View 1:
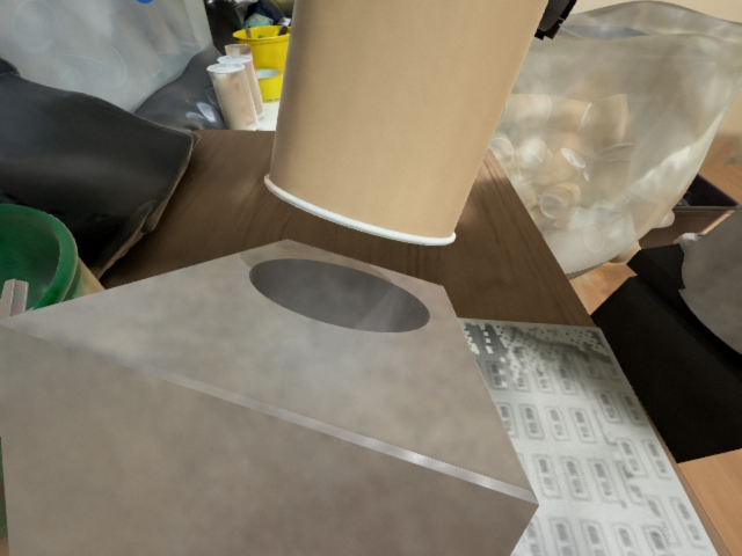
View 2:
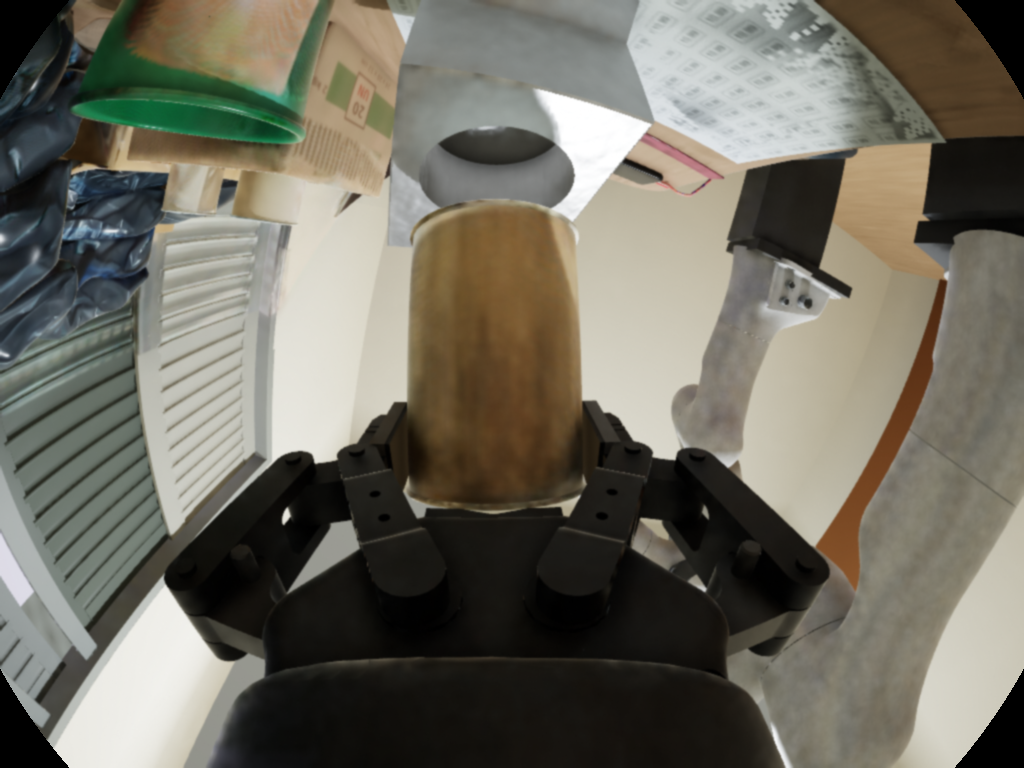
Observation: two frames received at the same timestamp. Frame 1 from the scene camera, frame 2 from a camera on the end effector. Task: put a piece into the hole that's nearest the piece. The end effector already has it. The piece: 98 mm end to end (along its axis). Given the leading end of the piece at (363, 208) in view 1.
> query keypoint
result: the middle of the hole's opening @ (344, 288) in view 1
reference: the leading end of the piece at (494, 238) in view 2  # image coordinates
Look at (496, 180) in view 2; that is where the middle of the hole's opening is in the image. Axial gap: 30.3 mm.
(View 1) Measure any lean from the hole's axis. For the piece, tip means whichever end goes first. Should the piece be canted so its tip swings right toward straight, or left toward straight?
Right
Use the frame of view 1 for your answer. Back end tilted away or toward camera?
toward
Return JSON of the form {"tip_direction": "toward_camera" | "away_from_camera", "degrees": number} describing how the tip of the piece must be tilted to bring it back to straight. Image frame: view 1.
{"tip_direction": "toward_camera", "degrees": 7}
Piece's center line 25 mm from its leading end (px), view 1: (385, 133)
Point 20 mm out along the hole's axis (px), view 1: (357, 237)
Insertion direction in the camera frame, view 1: [-0.27, 0.93, 0.26]
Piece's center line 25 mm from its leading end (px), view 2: (495, 297)
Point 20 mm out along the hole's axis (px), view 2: (496, 217)
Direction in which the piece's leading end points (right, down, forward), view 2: [-0.02, -1.00, 0.06]
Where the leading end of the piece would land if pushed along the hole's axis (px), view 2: (494, 180)
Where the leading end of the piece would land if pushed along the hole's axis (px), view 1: (341, 287)
